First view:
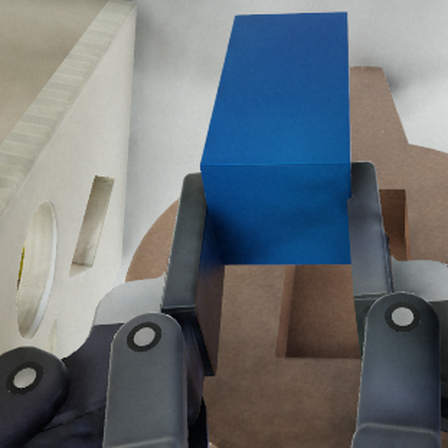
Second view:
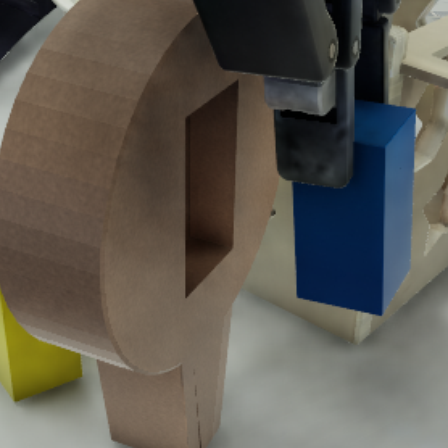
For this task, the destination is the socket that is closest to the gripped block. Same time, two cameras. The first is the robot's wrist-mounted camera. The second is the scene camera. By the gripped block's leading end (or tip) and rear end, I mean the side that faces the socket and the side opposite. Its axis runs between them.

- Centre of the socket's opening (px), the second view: [211, 190]
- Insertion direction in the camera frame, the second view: [-0.94, -0.26, 0.21]
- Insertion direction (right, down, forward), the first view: [0.07, 0.86, 0.51]
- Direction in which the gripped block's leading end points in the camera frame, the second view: [-0.95, -0.18, 0.27]
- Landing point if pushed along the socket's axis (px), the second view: [230, 175]
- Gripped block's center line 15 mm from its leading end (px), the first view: [287, 126]

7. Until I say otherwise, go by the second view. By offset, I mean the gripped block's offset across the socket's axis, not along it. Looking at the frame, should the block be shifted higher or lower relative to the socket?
Lower

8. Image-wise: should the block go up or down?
Down
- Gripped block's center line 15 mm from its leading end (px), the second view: [356, 205]
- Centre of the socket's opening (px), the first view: [348, 262]
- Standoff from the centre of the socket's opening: 28.3 mm

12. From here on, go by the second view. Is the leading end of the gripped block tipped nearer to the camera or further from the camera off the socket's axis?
Further

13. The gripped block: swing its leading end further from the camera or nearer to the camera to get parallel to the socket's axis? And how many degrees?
Nearer, 4°
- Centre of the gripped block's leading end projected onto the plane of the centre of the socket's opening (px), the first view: [299, 259]

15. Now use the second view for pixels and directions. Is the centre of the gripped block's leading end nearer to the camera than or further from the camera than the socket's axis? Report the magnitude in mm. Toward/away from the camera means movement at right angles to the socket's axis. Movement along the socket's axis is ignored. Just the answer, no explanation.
Further, 11.7 mm
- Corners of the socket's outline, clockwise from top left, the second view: [185, 117], [238, 78], [232, 248], [185, 299]
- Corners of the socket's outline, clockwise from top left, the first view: [295, 189], [405, 189], [420, 359], [274, 357]
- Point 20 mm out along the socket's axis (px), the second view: [270, 206]
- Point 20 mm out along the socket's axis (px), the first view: [346, 203]

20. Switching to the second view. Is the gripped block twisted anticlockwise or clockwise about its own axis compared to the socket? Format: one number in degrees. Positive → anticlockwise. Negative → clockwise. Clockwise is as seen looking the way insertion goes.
+1
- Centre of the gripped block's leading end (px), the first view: [292, 174]
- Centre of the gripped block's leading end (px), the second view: [311, 197]
